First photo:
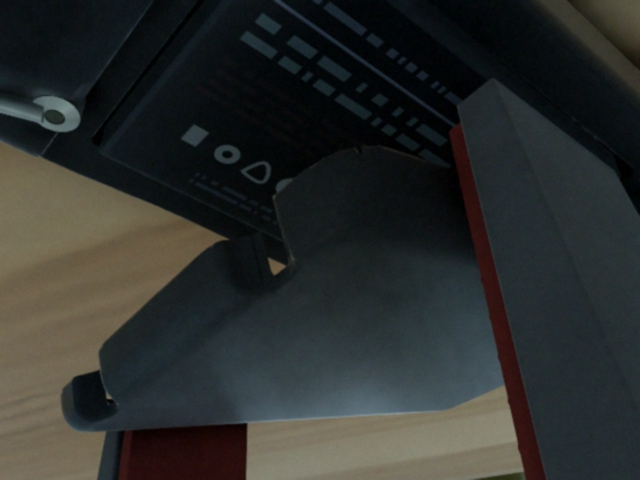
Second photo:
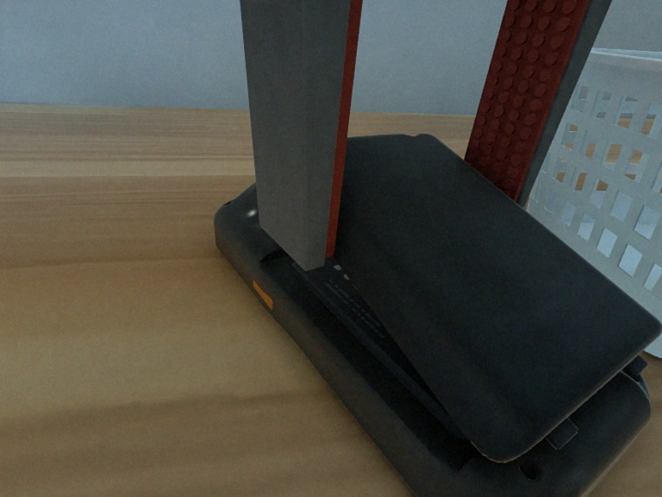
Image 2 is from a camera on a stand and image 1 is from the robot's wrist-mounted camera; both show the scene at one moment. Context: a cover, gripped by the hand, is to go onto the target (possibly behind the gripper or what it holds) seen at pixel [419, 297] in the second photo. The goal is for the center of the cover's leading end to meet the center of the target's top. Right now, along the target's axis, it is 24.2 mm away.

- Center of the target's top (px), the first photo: [366, 167]
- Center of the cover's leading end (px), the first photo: [402, 320]
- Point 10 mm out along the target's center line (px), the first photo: [369, 213]
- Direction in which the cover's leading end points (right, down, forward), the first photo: [-0.26, -0.86, 0.45]
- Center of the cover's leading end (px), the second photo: [452, 248]
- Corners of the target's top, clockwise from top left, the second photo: [288, 263], [401, 229], [580, 338], [454, 428]
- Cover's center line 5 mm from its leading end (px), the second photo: [461, 234]
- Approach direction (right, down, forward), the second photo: [-0.06, 0.86, 0.51]
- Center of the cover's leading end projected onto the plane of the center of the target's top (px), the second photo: [434, 320]
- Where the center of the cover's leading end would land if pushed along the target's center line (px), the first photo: [391, 204]
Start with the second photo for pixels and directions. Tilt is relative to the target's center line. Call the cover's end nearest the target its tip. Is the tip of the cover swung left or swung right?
It's swung left.
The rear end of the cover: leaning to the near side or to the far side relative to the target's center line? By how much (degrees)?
9° to the near side
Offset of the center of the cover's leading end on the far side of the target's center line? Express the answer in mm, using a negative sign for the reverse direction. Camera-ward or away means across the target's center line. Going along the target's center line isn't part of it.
-9.4
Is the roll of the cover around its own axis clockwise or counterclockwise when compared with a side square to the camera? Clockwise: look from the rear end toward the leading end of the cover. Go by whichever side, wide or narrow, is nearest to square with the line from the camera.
Clockwise
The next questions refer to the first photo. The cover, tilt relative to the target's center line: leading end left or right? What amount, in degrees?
13° left
